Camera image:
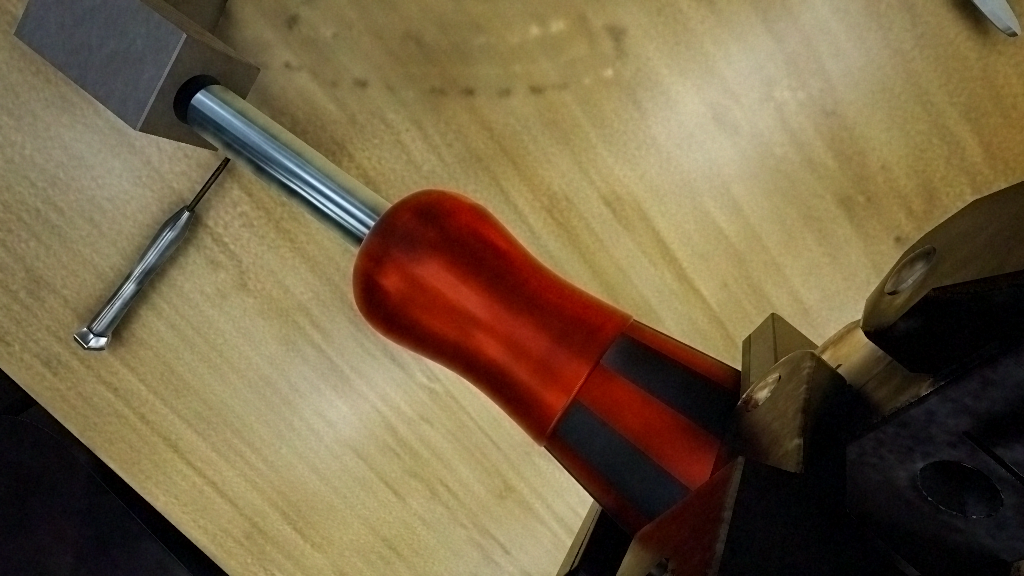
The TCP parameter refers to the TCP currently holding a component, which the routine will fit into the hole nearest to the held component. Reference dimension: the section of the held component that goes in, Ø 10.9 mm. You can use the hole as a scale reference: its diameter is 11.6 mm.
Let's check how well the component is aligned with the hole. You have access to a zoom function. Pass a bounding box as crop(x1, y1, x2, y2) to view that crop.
crop(80, 0, 350, 270)
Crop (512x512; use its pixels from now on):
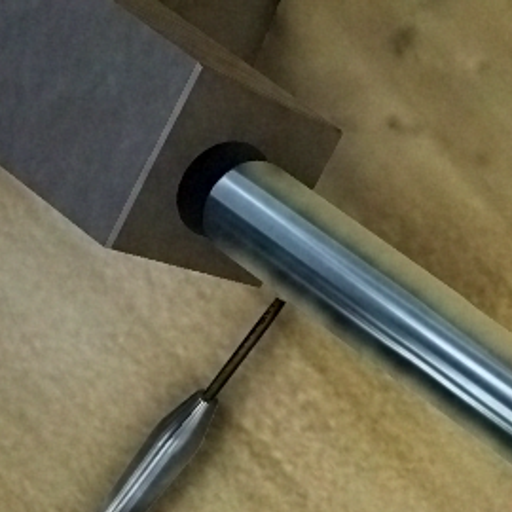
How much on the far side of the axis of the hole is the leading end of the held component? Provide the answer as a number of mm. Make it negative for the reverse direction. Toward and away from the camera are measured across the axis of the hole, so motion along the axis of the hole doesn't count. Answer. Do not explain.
-2
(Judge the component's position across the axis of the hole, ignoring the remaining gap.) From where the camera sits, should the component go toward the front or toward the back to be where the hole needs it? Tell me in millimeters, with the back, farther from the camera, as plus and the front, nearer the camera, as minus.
+2 mm
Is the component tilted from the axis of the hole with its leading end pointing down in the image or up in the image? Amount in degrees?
Down, 1°
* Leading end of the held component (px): (246, 206)
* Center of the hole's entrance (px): (225, 190)
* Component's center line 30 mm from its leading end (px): (451, 353)
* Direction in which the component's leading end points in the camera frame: [-0.80, -0.56, 0.23]
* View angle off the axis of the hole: 47°
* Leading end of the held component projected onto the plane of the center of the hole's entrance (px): (212, 181)
